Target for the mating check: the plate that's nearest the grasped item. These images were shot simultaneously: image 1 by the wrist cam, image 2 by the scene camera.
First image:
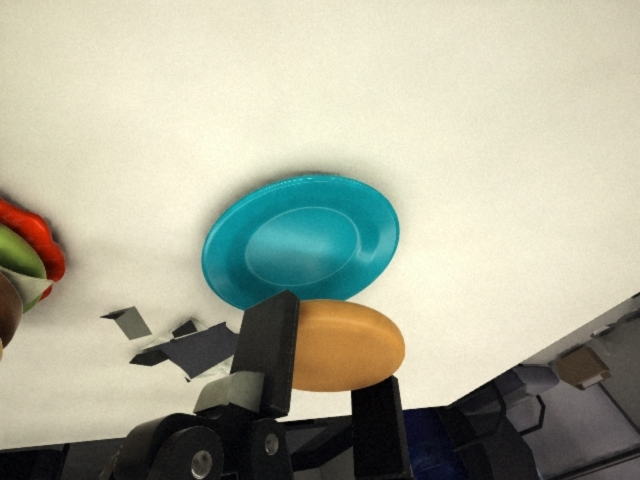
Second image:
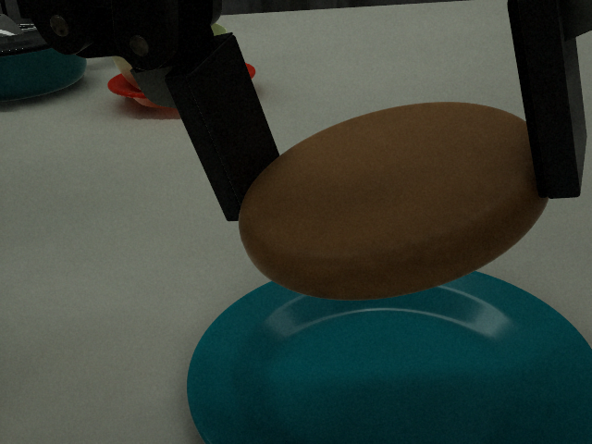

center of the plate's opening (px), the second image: (386, 354)
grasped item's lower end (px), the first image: (324, 340)
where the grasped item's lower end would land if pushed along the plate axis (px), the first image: (304, 265)
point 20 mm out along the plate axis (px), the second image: (386, 286)
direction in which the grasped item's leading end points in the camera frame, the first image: [0.02, -0.70, 0.72]
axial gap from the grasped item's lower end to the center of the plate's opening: 42 mm
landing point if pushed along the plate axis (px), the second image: (392, 364)
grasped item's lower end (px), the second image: (392, 207)
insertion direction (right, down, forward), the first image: [-0.23, -0.70, 0.68]
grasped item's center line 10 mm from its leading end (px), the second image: (382, 168)
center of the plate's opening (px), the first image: (306, 260)

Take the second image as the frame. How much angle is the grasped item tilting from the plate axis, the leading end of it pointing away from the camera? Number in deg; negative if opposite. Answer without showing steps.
+7

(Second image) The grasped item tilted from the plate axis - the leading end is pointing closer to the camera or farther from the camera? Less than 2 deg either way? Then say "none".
farther
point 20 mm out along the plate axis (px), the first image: (314, 292)
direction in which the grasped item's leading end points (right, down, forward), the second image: [0.29, 0.82, 0.50]
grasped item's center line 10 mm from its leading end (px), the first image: (323, 363)

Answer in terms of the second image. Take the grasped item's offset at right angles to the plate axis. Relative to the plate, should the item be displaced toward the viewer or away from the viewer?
Away from the viewer

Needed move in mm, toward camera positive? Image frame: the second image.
-4 mm
